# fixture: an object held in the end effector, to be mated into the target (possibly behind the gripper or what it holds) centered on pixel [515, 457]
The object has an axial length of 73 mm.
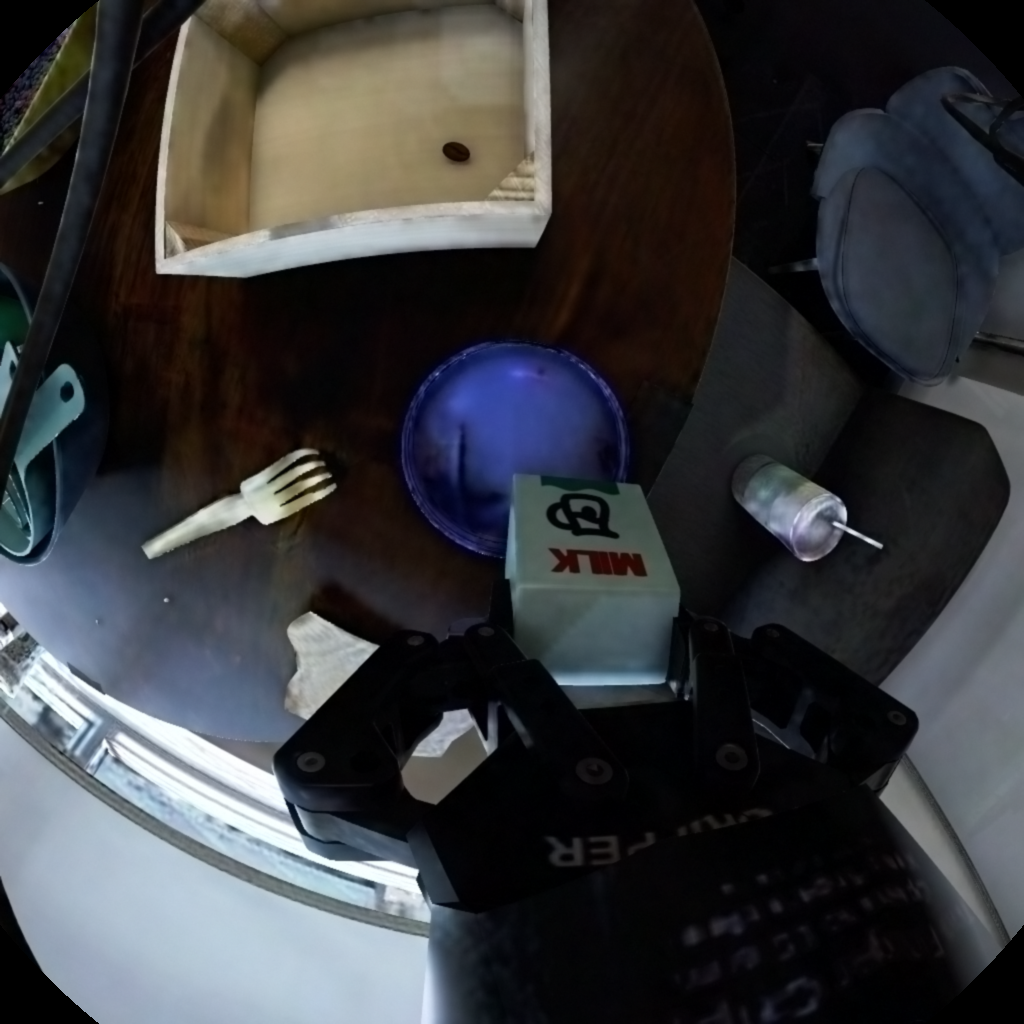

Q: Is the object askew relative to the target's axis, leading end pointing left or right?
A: Right

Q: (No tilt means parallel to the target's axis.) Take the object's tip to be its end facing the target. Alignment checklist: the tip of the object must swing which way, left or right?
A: left

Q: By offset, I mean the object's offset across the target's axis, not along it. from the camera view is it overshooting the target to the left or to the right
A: to the right

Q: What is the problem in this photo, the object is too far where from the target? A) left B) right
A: B

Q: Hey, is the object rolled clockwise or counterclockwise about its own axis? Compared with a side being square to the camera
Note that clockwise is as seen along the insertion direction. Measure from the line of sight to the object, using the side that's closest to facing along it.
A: Clockwise

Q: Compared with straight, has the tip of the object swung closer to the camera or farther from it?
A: closer

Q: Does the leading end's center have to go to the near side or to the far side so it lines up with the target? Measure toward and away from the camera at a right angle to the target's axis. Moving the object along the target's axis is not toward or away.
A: Near side

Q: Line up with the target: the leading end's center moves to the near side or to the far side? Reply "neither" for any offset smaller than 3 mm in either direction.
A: Near side

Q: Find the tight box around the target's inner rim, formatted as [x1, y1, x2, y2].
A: [405, 343, 626, 555]

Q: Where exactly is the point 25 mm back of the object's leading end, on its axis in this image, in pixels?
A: (575, 570)

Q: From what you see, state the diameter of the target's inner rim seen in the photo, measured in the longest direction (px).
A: 221

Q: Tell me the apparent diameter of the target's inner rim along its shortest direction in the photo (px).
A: 211

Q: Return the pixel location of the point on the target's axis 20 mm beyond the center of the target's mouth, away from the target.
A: (516, 473)

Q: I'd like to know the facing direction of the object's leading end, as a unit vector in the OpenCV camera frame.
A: [0.00, -0.64, 0.77]

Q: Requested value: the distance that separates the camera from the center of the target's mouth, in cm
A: 18.4 cm

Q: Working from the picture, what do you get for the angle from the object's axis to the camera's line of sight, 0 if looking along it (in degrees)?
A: 42

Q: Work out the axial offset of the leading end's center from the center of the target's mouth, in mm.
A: 7.3

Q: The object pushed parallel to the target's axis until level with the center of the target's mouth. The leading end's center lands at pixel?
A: (567, 518)

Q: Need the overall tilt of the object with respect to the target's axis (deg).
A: 15
